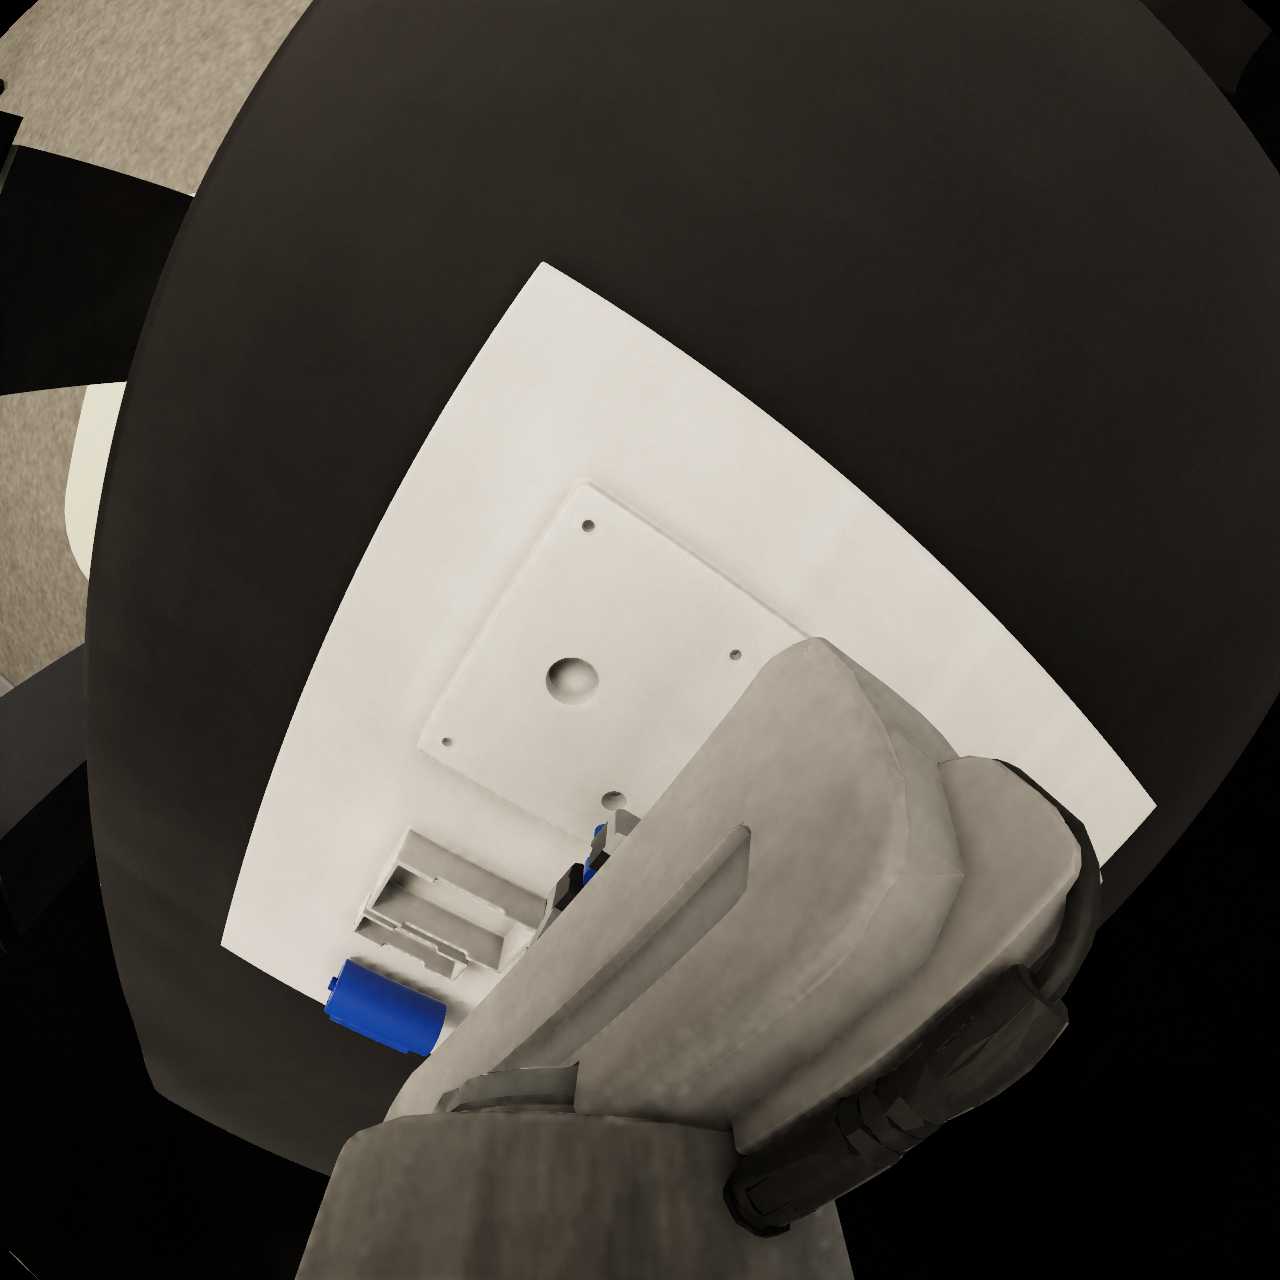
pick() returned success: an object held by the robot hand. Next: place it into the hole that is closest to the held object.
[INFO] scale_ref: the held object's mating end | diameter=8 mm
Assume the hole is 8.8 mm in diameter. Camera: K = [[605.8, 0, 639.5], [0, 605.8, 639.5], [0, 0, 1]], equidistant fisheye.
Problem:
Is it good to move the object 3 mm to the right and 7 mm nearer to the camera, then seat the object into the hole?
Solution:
Not yet. Swing the object's back end 7° further from the camera, pivoting on its leading end. Then make that move, and push it straight in.
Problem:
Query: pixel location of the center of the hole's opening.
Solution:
(614, 801)
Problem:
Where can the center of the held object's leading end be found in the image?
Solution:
(605, 832)
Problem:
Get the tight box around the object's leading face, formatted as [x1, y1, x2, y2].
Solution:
[594, 823, 617, 842]
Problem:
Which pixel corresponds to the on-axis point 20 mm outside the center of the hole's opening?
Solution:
(613, 837)
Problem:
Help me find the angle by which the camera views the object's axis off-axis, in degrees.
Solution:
33°
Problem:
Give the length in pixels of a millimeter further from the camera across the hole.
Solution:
2.2
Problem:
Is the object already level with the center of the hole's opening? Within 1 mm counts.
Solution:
No
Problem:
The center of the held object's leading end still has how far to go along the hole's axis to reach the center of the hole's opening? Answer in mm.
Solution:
9 mm
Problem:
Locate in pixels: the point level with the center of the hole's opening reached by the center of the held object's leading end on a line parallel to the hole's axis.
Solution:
(606, 816)
